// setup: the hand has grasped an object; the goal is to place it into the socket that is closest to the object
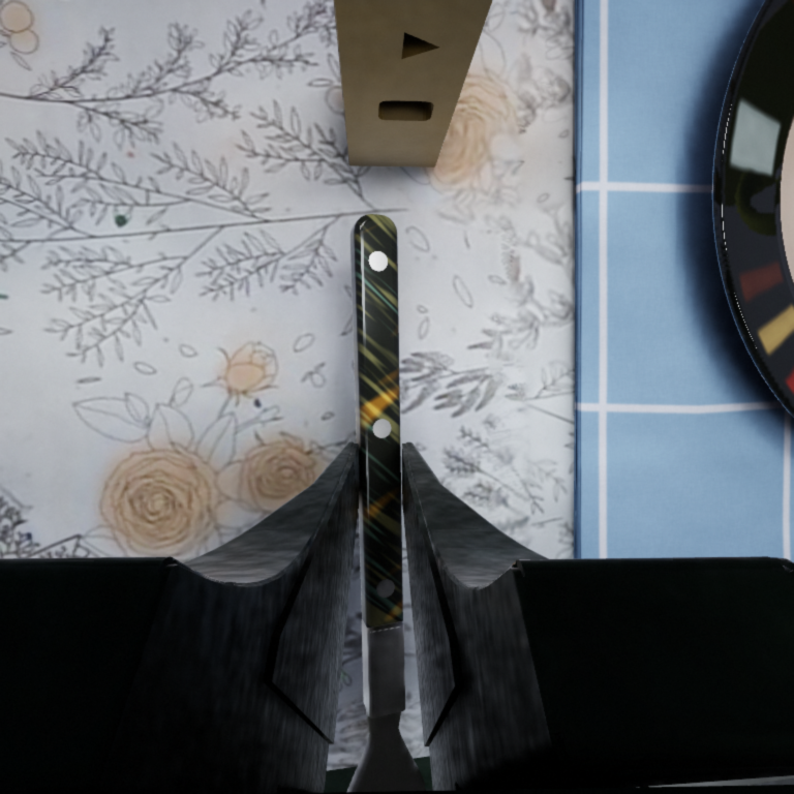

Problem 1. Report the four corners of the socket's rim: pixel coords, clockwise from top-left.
[379, 100], [435, 101], [430, 121], [378, 120]
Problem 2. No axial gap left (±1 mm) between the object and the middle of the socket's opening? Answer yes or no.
no
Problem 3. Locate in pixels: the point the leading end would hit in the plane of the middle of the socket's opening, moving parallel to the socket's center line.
[372, 111]
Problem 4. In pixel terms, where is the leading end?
[373, 216]
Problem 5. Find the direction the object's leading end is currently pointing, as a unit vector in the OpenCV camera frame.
[-0.02, -1.00, -0.07]
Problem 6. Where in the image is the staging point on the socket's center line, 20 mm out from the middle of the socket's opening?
[406, 185]
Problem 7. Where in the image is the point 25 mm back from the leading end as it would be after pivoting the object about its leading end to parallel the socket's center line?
[374, 307]
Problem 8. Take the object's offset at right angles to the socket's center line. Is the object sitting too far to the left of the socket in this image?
Yes
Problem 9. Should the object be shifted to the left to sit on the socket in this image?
No
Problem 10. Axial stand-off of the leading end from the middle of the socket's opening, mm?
28.4 mm
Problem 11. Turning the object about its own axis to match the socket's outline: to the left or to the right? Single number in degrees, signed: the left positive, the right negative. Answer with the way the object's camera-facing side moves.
14.4
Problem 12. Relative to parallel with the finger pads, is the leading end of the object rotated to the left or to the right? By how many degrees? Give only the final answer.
0.8° left
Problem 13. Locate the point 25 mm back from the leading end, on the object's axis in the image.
[375, 307]
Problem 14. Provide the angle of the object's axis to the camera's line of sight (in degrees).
74.2
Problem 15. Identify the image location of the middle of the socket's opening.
[405, 111]
